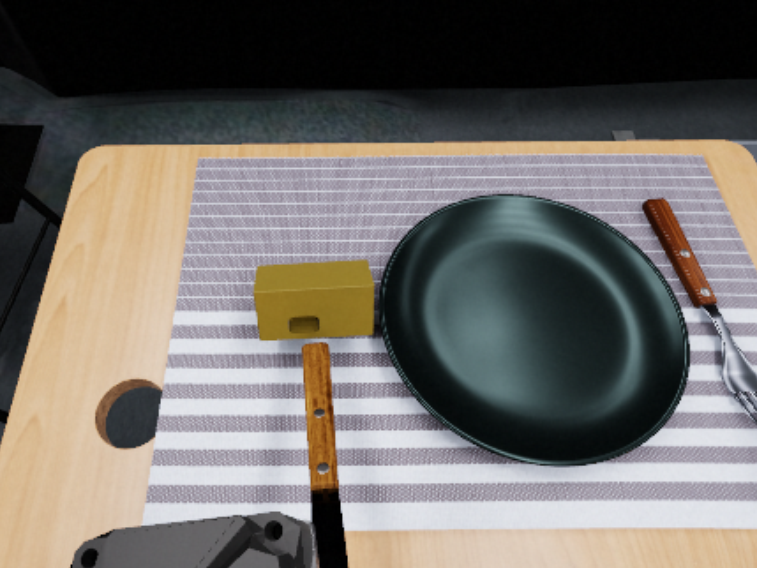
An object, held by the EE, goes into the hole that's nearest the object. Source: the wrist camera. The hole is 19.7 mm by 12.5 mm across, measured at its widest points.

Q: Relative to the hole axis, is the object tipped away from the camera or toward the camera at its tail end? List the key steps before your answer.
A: Leading end at (315, 346)
50 mm back along its center line: (319, 408)
If it were straight, that would be at (318, 401)
The difference has a component of 8.1 px away from the camera
At about 1.38 px/mm, that's 8.1 / 1.38 = 5.9 mm
Its tail end leans asin(5.9 / 50) = 7° that way, so its leading end points toward the camera
Answer: away
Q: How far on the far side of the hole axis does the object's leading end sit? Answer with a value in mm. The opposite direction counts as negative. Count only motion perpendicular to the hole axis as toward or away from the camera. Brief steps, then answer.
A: Leading end at (315, 346), hole at (303, 324)
Gap along the axis ≈ 11.5 mm
Pushed straight in, it lands at (314, 335)
Its miss has a component of 11.2 px away from the camera
Scale that way ≈ 1.3 px/mm
Offset = 11.2 / 1.3 = 8.6 mm
Answer: 8.6
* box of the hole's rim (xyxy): [288, 316, 319, 333]
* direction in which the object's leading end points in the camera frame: [-0.05, -0.66, 0.75]
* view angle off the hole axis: 33°
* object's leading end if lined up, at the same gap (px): (304, 335)
